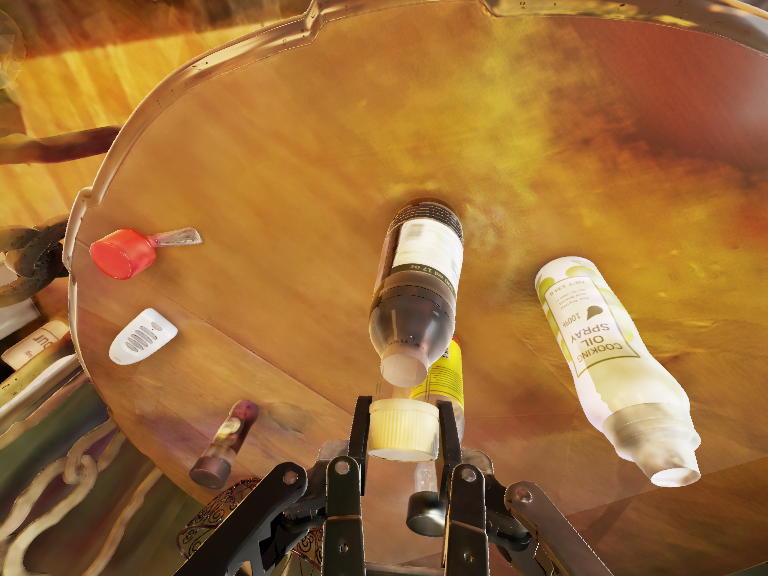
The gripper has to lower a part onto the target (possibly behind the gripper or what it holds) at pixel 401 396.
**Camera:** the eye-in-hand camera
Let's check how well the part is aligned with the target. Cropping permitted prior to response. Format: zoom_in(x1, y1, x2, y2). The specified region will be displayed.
zoom_in(330, 350, 460, 480)
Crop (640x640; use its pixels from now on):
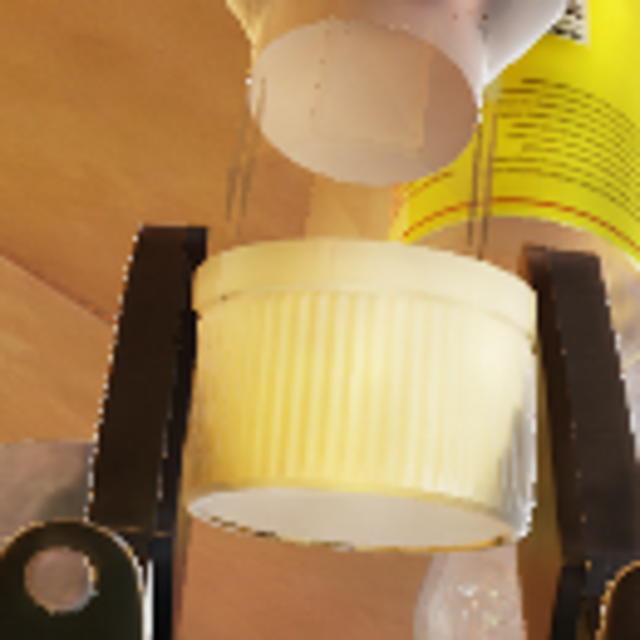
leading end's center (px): (363, 294)
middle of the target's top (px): (354, 228)
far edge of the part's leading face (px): (351, 339)
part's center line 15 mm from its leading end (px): (354, 461)
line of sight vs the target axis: 50.6°
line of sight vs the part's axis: 74.3°
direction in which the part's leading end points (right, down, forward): [0.08, -0.82, 0.57]
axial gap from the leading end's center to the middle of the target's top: 8.2 mm
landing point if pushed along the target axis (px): (372, 226)
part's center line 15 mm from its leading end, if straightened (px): (345, 434)

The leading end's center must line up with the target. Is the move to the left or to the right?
left

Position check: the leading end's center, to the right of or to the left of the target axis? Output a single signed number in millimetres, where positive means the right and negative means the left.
+1.8

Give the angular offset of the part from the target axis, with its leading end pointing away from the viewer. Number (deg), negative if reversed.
-21.7

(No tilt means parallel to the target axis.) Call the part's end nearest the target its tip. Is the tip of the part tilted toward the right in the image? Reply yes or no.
no

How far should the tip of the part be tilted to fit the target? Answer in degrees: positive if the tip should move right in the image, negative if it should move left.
+4.8°
